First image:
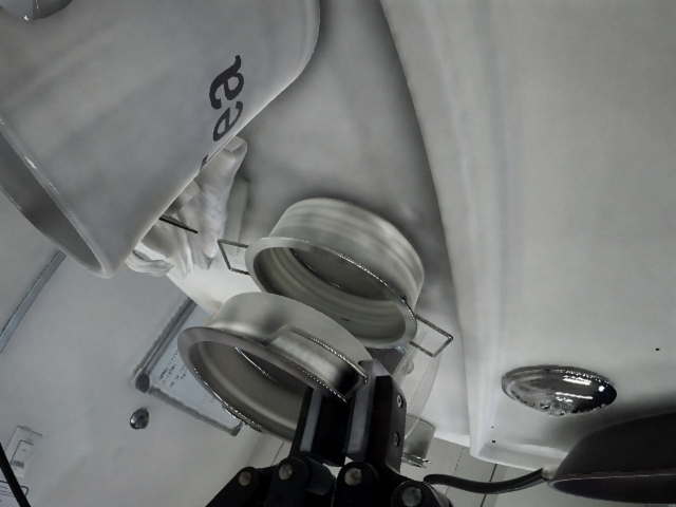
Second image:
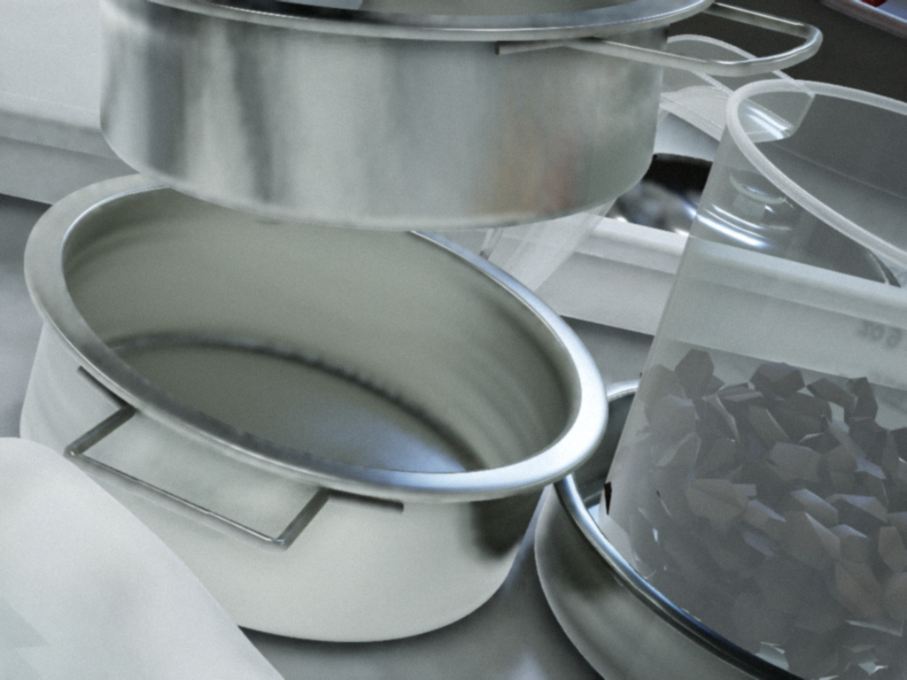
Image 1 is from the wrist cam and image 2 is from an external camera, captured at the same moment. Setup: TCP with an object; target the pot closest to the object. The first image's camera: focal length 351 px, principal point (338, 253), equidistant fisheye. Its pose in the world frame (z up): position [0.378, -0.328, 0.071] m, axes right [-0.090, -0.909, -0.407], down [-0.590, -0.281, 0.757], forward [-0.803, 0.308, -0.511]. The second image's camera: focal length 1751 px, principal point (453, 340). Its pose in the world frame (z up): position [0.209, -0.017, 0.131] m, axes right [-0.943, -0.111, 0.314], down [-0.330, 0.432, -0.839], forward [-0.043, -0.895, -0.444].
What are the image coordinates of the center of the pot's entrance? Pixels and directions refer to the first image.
(325, 303)
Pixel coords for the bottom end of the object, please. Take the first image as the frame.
(297, 354)
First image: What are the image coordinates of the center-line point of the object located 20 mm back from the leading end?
(278, 386)
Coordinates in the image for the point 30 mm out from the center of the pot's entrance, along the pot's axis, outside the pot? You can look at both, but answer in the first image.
(299, 352)
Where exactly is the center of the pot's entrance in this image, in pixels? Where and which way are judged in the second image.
(328, 312)
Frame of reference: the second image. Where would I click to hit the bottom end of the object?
(378, 141)
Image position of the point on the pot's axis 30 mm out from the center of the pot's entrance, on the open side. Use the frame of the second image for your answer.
(382, 149)
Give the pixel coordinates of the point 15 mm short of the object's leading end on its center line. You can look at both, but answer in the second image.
(383, 46)
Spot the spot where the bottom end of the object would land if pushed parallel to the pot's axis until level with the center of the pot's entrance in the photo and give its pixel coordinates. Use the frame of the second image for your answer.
(321, 311)
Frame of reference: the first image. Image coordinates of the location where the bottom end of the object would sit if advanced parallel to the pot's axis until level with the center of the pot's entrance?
(324, 301)
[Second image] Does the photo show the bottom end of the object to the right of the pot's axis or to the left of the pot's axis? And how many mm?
1 mm left
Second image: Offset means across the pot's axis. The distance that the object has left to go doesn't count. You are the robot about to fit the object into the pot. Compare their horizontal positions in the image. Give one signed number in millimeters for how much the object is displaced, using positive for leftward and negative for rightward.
+1 mm
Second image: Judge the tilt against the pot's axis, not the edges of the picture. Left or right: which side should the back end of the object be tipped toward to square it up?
Right
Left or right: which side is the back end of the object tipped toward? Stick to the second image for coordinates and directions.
Left
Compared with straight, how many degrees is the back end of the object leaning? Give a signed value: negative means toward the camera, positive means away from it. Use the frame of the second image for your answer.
+3.3°
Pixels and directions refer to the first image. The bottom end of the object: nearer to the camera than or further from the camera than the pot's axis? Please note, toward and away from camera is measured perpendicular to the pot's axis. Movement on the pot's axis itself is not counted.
Nearer
